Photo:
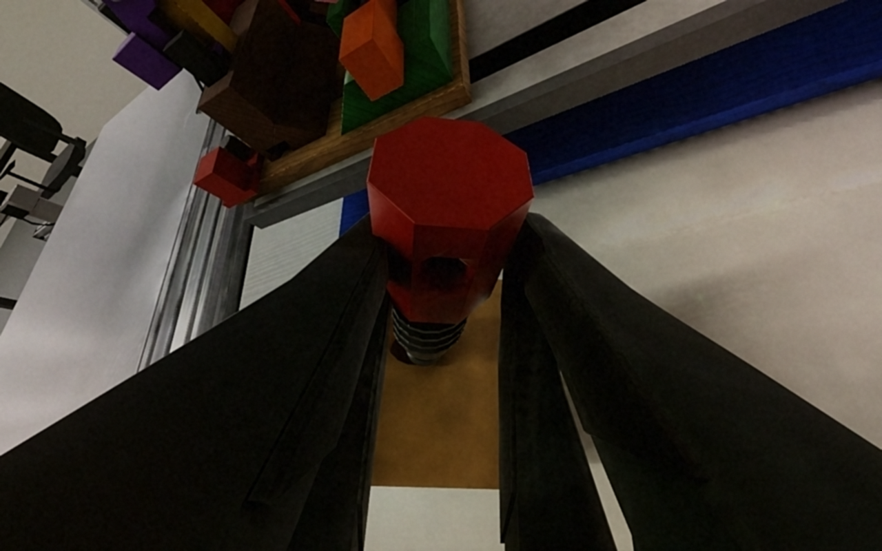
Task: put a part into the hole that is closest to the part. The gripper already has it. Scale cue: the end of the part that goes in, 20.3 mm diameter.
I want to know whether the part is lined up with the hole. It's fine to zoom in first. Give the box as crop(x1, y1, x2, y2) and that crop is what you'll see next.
crop(290, 200, 530, 440)
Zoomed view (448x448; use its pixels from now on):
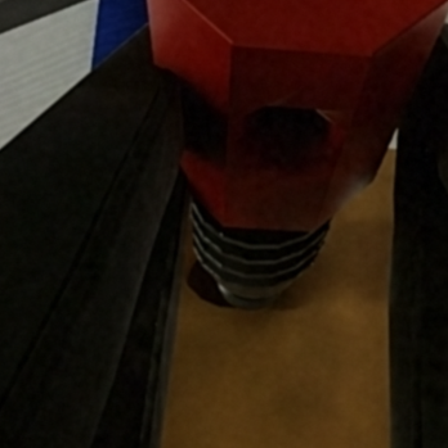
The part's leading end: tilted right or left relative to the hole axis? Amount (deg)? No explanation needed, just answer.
1° left
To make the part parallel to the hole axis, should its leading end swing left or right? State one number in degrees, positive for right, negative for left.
1
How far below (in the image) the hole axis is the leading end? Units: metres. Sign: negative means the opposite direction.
0.0057
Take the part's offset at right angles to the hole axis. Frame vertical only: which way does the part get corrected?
Toward the top
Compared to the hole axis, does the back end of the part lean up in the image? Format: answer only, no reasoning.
yes
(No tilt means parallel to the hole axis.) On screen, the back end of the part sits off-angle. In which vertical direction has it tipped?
Up
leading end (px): (250, 279)
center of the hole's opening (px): (234, 250)
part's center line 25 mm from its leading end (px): (259, 219)
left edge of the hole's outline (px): (177, 249)
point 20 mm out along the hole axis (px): (236, 218)
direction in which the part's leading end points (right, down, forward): [-0.10, 0.54, 0.83]
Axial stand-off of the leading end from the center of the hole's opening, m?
Hard to tell when looking along the axis: probably 0.0000 to 0.0070 m. A side view would settle it.
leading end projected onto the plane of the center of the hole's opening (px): (250, 281)
